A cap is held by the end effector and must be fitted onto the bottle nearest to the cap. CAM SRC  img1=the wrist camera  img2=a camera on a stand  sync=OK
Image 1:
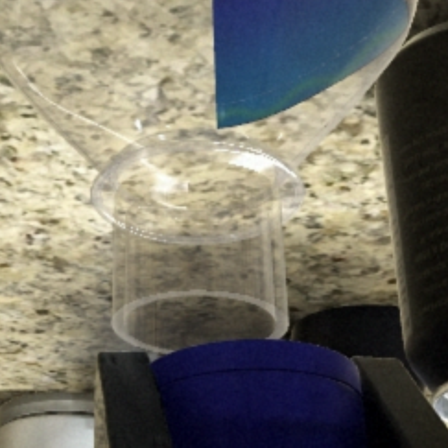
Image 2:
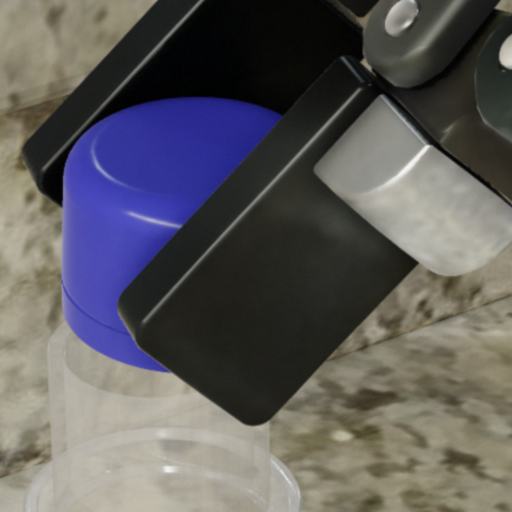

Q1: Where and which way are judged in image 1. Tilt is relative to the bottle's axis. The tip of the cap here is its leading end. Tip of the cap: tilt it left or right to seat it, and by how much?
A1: Right by 1.9°

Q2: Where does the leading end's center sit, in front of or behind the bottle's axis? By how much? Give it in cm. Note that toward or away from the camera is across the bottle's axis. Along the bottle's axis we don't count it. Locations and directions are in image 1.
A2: in front, 0.2 cm

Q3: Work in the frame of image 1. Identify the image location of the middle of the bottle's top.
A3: (199, 325)

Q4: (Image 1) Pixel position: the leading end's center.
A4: (247, 378)

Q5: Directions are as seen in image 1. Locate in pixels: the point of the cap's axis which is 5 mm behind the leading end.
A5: (250, 413)

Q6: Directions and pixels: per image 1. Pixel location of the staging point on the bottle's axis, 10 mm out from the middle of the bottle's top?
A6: (200, 393)

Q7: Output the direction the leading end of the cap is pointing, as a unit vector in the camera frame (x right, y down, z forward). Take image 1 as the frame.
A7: [0.03, -0.85, 0.53]

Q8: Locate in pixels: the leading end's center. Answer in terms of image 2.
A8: (196, 304)

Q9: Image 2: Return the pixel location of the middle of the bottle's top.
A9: (157, 348)

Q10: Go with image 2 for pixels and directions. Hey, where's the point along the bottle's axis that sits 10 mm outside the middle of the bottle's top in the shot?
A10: (154, 271)

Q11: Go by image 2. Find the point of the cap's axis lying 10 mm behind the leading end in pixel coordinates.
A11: (195, 226)

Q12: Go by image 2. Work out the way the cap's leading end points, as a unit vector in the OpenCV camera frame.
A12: [0.03, 0.85, 0.52]

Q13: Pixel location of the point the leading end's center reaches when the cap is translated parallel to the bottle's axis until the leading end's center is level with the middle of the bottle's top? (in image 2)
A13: (197, 369)

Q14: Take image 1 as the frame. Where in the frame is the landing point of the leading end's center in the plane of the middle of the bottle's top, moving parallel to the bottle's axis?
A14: (244, 320)
